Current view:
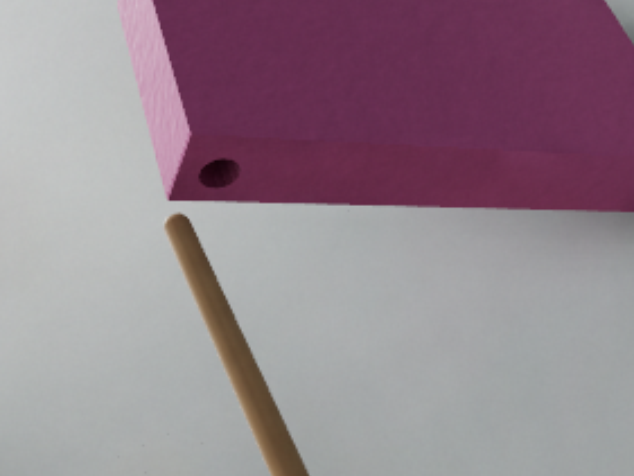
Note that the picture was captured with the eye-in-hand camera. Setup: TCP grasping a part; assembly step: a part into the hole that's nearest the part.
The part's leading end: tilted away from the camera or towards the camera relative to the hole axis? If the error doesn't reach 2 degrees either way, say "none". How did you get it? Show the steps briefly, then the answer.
If it were straight, the part would be seen about 51° from end-on
It's seen about 65° from end-on
Its back end leans 65 - 51 = 14° away from the camera, so its leading end points towards the camera
So: towards
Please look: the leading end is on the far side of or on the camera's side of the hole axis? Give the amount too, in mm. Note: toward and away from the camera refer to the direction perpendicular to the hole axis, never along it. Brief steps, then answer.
Leading end at x=172, y=215, hole at x=219, y=173
Gap along the axis ≈ 4.6 mm
Pushed straight in, it lands at x=166, y=190
Its miss has a component of 2.5 px away from the camera
Scale that way ≈ 4.71 px/mm
Offset = 2.5 / 4.71 = 0.5 mm
So: 0.5 mm to the far side
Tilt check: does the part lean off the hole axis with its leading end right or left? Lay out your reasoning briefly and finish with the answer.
Leading end at x=172, y=215
30 mm back along its center line: x=260, y=410
If it were straight, that would be at x=220, y=400
The difference has a component of 35.8 px right
At about 8.03 px/mm, that's 35.8 / 8.03 = 4.5 mm
Its back end leans asin(4.5 / 30) = 9° that way, so its leading end points left
So: left
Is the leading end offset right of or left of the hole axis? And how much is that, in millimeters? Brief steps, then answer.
Leading end at x=172, y=215, hole at x=219, y=173
Gap along the axis ≈ 4.6 mm
Pushed straight in, it lands at x=166, y=190
Its miss has a component of 56.3 px left
Scale that way ≈ 7.19 px/mm
Offset = 56.3 / 7.19 = 7.8 mm
So: 7.8 mm left
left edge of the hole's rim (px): x=198, y=179
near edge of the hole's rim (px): x=216, y=159
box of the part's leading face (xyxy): [159, 207, 185, 223]
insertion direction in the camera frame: [-0.26, -0.78, 0.57]
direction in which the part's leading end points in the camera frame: [-0.41, -0.85, 0.32]
